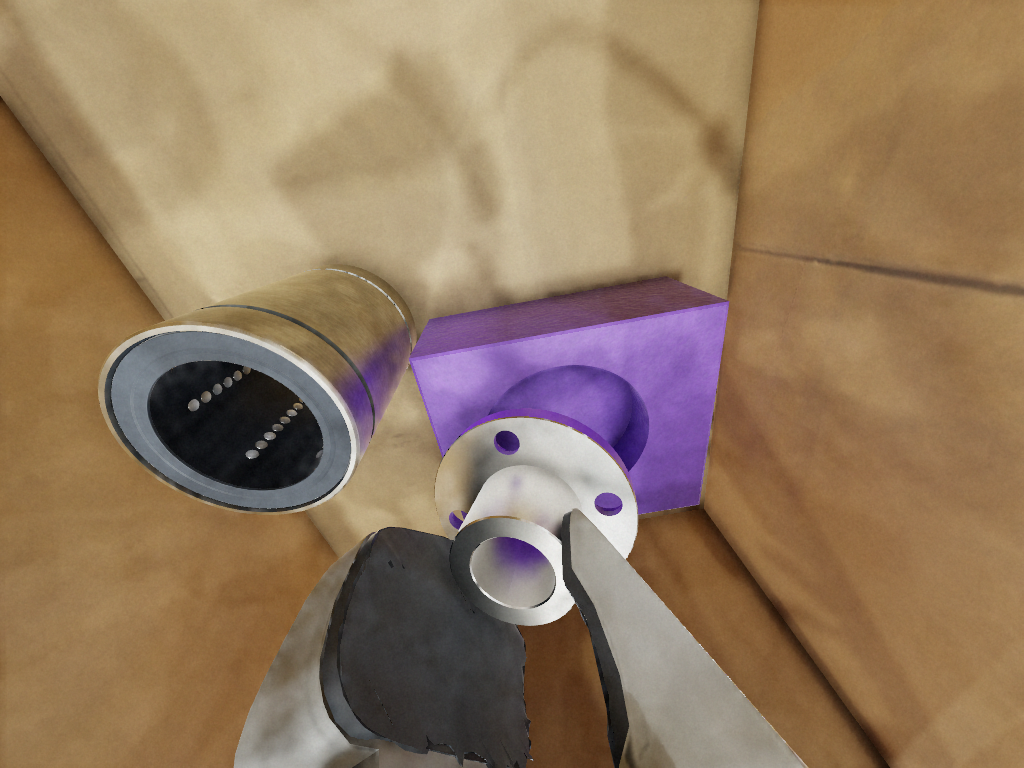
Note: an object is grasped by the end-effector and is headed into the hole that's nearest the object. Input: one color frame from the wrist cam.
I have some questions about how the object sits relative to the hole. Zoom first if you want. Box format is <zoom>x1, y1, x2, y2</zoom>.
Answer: <zoom>310, 308, 770, 768</zoom>
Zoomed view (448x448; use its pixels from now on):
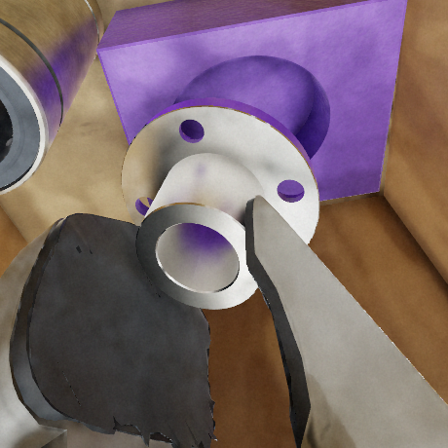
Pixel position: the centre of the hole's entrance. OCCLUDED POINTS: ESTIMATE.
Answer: x=249, y=129
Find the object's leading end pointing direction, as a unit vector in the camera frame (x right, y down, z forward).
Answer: [0.23, -0.28, 0.93]
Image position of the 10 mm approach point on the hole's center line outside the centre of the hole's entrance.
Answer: x=255, y=148
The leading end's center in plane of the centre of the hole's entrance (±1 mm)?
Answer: no
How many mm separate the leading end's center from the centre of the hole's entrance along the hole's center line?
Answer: 26 mm
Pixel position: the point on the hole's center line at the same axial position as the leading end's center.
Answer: x=266, y=184
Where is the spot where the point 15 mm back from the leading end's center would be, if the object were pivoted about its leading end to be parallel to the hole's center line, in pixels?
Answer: x=224, y=232
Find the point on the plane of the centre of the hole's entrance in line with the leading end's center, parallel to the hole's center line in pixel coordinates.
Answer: x=208, y=130
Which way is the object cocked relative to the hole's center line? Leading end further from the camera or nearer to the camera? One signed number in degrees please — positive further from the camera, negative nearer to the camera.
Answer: 15.0
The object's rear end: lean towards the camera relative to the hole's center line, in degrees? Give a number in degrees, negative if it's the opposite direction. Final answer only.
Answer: 15.0
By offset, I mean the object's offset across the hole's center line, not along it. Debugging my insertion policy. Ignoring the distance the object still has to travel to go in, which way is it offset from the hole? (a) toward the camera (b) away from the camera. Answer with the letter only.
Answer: a
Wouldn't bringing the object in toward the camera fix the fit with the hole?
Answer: No
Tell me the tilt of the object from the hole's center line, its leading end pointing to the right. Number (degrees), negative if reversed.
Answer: 13.6
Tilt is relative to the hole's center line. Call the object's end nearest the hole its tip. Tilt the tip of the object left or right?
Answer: Left
